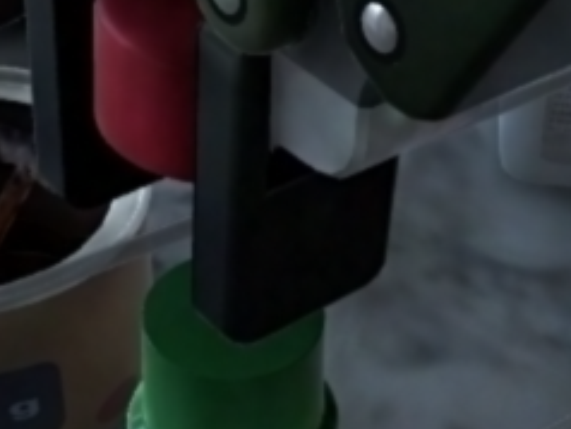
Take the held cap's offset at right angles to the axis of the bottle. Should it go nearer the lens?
Yes
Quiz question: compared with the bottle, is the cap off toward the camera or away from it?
Away from it
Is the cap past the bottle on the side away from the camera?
Yes
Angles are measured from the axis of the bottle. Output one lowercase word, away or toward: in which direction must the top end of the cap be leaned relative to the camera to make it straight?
toward
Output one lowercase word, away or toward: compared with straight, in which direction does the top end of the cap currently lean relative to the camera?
away
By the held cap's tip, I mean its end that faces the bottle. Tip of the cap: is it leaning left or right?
Left.
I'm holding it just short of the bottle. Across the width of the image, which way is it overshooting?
To the left.
